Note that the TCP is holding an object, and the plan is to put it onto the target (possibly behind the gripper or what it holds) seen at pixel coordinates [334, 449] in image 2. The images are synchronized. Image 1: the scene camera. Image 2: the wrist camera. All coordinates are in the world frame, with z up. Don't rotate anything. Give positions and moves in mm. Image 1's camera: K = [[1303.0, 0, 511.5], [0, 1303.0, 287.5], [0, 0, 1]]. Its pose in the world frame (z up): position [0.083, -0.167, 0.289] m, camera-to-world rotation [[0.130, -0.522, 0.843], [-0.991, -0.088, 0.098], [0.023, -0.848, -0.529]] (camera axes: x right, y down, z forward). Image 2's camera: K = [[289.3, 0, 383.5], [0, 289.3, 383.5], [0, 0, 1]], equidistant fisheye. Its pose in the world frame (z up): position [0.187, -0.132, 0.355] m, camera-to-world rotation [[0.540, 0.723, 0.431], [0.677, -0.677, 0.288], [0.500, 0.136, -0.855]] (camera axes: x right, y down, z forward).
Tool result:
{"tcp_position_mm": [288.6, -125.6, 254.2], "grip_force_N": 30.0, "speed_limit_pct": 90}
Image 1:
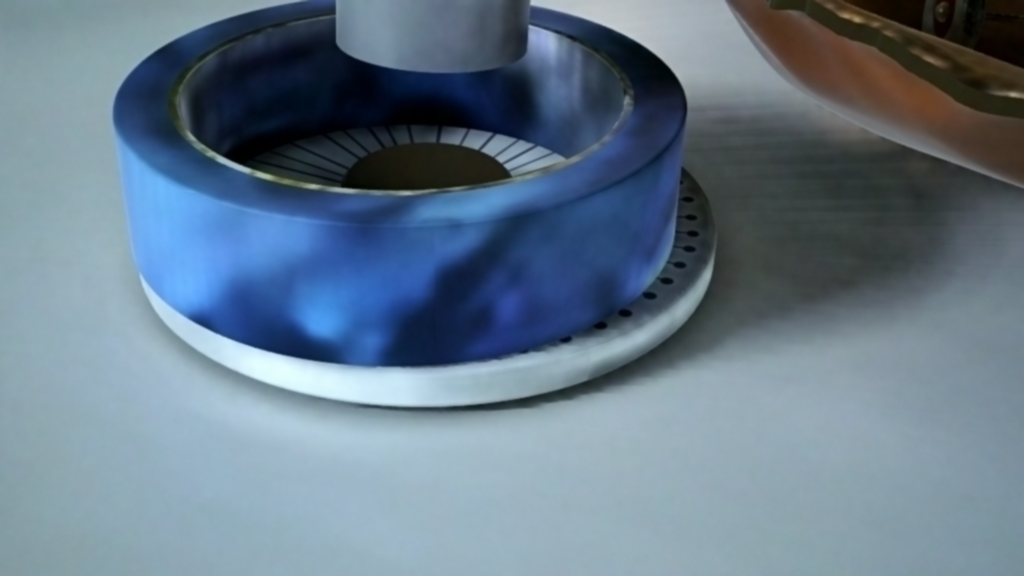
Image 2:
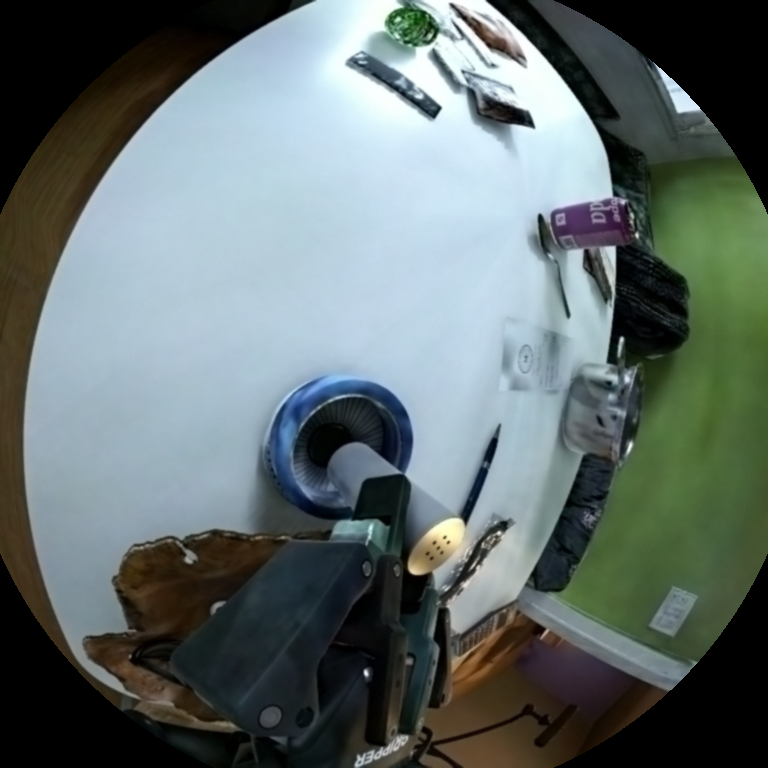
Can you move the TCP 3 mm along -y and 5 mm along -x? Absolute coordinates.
[283.6, -128.6, 254.2]
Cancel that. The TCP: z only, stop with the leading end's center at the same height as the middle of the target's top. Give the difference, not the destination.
[0.0, 0.0, -22.7]
